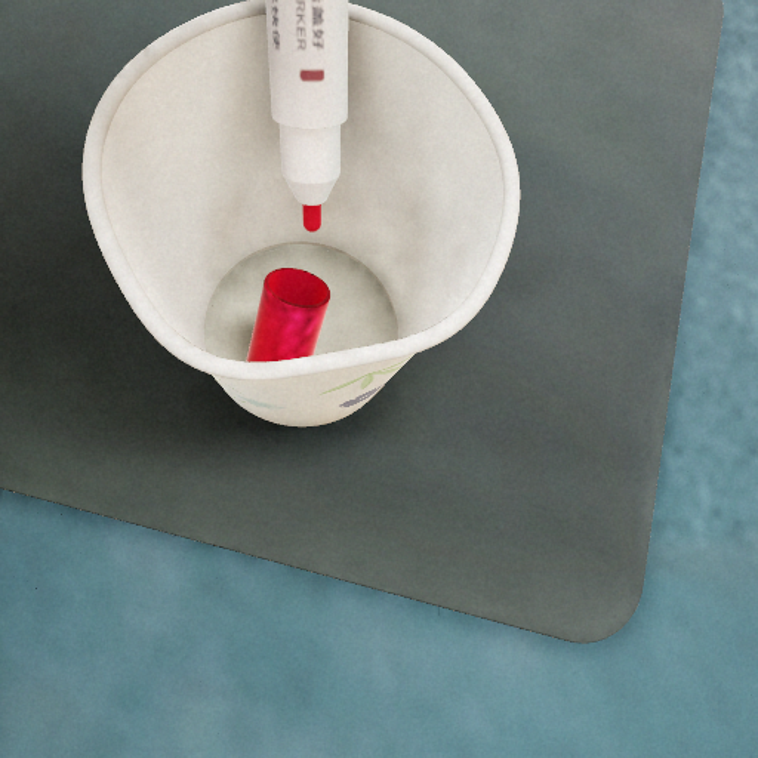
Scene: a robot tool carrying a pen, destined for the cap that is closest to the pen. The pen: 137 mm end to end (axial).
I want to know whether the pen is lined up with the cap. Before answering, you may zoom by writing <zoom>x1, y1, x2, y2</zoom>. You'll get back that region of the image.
<zoom>160, 120, 480, 440</zoom>
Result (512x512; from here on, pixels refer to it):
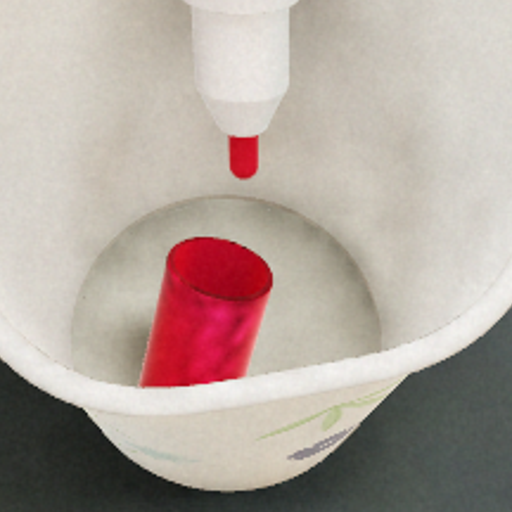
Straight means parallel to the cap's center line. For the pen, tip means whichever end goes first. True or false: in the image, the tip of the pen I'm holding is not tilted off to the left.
True
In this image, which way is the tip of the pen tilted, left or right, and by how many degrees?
Right, 14 degrees
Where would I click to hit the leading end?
(244, 176)
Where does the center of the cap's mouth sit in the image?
(221, 267)
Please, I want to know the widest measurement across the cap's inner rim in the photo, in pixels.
95
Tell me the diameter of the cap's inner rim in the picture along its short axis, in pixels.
53
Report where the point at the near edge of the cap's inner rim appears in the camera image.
(214, 294)
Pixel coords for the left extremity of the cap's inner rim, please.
(174, 254)
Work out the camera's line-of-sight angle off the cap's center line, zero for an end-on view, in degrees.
56
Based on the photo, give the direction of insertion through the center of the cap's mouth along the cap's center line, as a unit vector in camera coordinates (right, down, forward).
[-0.28, 0.72, 0.63]
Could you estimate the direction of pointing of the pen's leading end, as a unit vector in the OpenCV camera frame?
[-0.04, 0.78, 0.63]
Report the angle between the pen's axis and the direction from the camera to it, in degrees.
64
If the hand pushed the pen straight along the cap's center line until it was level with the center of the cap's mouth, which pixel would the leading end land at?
(220, 266)
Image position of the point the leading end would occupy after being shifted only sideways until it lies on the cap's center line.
(244, 177)
